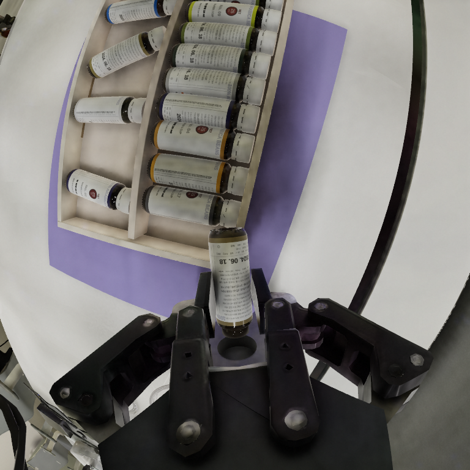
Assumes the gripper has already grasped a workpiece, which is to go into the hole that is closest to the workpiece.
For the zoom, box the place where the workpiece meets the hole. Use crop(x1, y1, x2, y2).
crop(120, 180, 330, 390)
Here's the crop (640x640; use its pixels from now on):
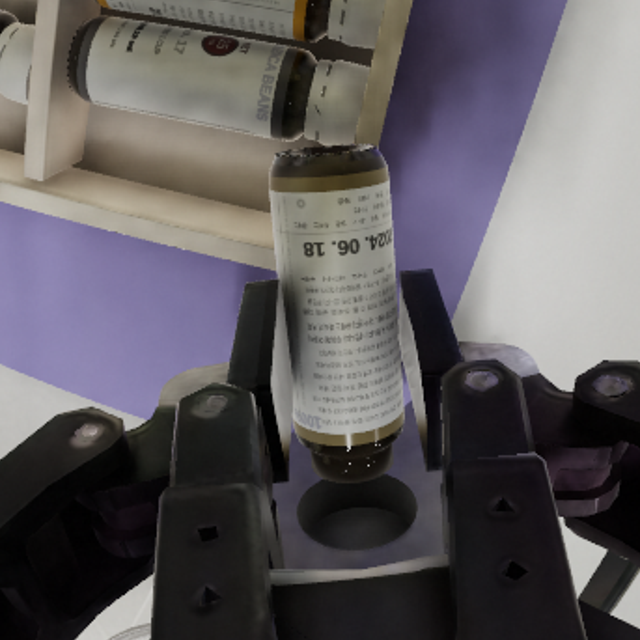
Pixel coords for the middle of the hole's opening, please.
(356, 508)
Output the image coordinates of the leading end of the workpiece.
(352, 462)
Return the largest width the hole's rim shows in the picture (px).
120
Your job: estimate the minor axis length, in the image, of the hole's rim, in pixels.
79
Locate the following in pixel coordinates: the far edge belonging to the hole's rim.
(353, 471)
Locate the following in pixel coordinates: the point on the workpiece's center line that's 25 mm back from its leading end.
(343, 361)
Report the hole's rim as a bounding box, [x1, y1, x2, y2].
[296, 470, 417, 550]
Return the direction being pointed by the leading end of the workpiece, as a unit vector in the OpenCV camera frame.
[0.08, 0.99, 0.11]
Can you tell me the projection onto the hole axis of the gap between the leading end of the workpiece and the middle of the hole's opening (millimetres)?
12.7
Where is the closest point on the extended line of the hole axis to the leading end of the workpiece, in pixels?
(353, 467)
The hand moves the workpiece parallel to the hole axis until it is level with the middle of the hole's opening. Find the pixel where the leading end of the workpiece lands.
(356, 503)
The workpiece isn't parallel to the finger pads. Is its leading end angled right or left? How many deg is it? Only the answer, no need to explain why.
1° left
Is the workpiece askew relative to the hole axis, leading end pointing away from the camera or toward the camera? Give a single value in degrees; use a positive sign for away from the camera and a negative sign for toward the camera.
-10
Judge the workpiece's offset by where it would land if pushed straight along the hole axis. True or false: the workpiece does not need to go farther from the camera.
True
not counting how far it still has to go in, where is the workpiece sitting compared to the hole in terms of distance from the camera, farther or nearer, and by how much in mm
farther, 1.8 mm
